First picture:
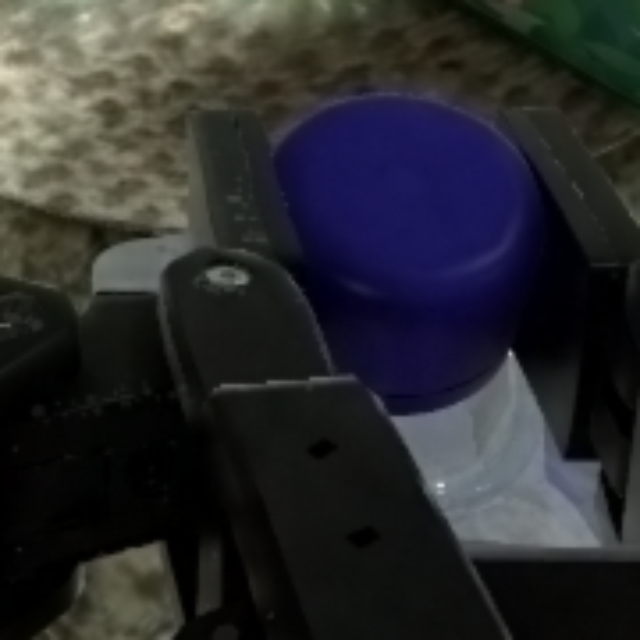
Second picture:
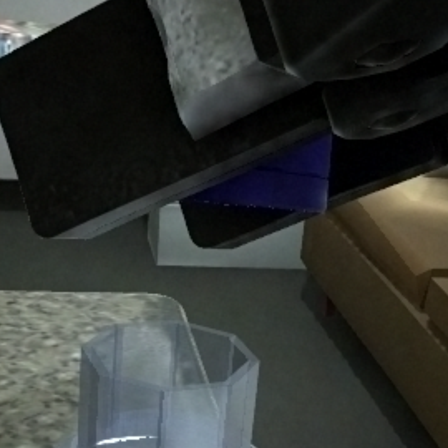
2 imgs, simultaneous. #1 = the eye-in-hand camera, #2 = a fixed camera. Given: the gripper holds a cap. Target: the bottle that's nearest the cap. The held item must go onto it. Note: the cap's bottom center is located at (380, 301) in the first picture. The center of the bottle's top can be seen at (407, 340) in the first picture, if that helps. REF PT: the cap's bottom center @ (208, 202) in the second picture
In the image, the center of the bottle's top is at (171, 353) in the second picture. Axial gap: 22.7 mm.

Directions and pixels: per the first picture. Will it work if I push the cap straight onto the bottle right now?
Not yet. Swing the cap's rear end 15 degrees left and 8 degrees toward the camera, pivoting on its bottom. Shift the cap 2.0 mm right and 4.8 mm away from the camera. Then slide it straight on.
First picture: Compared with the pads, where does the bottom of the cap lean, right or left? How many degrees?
right, 1 degree
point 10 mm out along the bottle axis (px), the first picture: (400, 307)
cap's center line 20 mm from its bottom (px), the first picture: (405, 187)
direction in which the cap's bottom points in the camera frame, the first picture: [0.02, 0.70, 0.72]
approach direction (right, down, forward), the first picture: [0.26, 0.55, 0.79]
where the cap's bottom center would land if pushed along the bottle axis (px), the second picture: (195, 367)
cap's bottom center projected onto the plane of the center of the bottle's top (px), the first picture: (399, 379)
